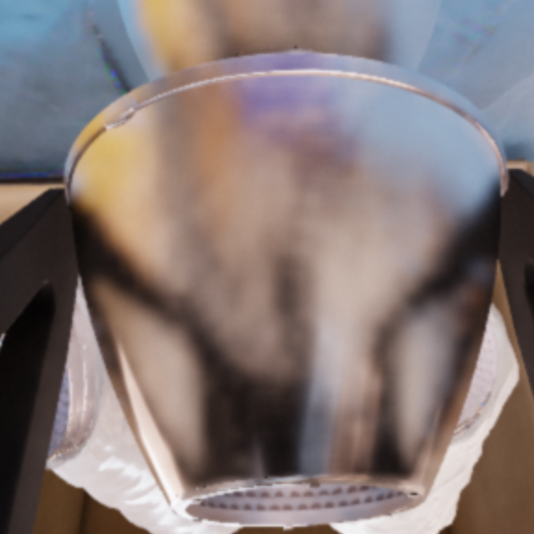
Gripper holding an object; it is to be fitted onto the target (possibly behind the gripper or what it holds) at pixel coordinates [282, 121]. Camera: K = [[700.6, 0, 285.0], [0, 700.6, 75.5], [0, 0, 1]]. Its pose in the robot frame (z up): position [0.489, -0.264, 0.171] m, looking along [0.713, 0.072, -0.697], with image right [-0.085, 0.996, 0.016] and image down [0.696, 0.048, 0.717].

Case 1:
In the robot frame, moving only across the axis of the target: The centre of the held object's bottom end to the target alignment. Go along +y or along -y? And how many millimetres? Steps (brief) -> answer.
Move right ≈ -0.4 mm, along [-0.10, 1.00, 0.00]
Move to the far side ≈ -9.8 mm, along [1.00, 0.10, 0.00]
y: -0.4 × 1.0 + -9.8 × 0.1 = -1.4 mm
=> 1.4 mm -y

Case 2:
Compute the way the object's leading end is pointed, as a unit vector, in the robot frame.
[-0.07, -0.03, -1.00]

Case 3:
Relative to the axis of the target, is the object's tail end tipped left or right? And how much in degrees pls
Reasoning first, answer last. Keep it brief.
Leading end at [286, 194]
30 mm back along its center line: [294, 383]
If it were straight, that would be at [290, 377]
The difference has a component of 4.3 px right
At about 7.24 px/mm, that's 4.3 / 7.24 = 0.6 mm
Its tail end leans asin(0.6 / 30) = 1° that way, so its leading end points left
=> 1° right

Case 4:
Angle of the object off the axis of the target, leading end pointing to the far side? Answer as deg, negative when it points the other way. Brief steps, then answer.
Leading end at [286, 194]
30 mm back along its center line: [294, 383]
If it were straight, that would be at [290, 377]
The difference has a component of 6.1 px to the far side
At about 2.79 px/mm, that's 6.1 / 2.79 = 2.2 mm
Its tail end leans asin(2.2 / 30) = 4° that way, so its leading end points to the near side
=> -4

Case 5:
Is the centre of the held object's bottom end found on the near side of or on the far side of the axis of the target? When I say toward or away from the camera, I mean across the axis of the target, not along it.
far side

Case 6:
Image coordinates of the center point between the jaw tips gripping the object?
[286, 206]

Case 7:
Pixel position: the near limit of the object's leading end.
[284, 51]

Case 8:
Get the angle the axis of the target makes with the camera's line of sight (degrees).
49

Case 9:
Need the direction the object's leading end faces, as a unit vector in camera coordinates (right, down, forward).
[-0.04, -0.76, 0.64]

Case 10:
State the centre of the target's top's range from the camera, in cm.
11.5 cm

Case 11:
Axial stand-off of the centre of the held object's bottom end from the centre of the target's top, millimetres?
7.8 mm

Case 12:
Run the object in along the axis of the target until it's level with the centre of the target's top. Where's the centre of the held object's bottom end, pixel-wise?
[285, 157]
